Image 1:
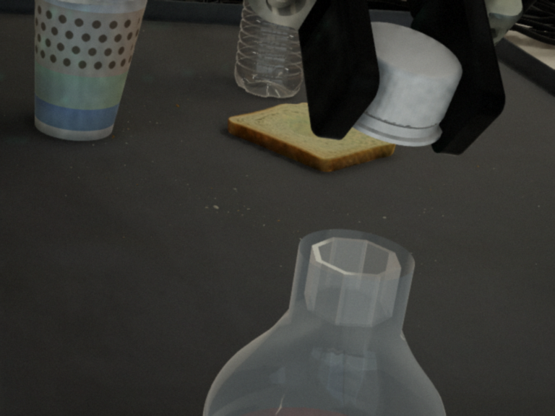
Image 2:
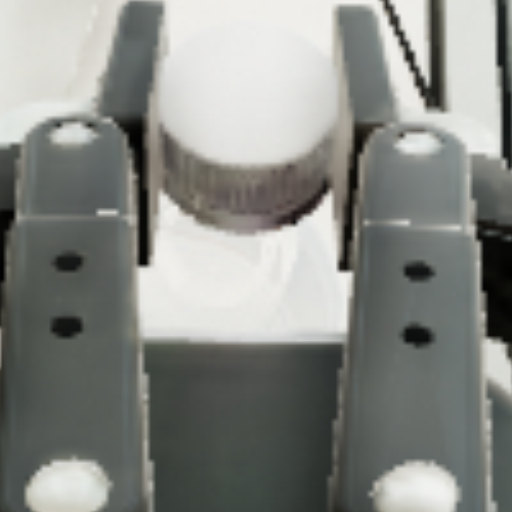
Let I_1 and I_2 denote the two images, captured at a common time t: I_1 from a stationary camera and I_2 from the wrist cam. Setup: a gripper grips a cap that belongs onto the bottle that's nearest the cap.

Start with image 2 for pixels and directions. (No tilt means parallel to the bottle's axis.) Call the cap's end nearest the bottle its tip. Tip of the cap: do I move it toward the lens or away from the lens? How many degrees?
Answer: Away from the lens, 10°
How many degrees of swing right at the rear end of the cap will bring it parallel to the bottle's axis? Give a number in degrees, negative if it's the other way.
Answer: 9
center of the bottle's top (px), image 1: (356, 256)
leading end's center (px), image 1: (382, 113)
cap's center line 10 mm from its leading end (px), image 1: (398, 74)
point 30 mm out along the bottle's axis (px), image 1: (377, 136)
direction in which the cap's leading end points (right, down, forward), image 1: [-0.29, 0.80, 0.52]
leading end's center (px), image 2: (245, 155)
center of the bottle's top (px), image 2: (220, 231)
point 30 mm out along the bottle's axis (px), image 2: (241, 170)
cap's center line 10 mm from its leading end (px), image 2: (247, 116)
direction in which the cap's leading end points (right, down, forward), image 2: [-0.06, 0.52, 0.85]
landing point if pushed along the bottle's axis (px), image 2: (220, 230)
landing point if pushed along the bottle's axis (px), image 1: (356, 256)
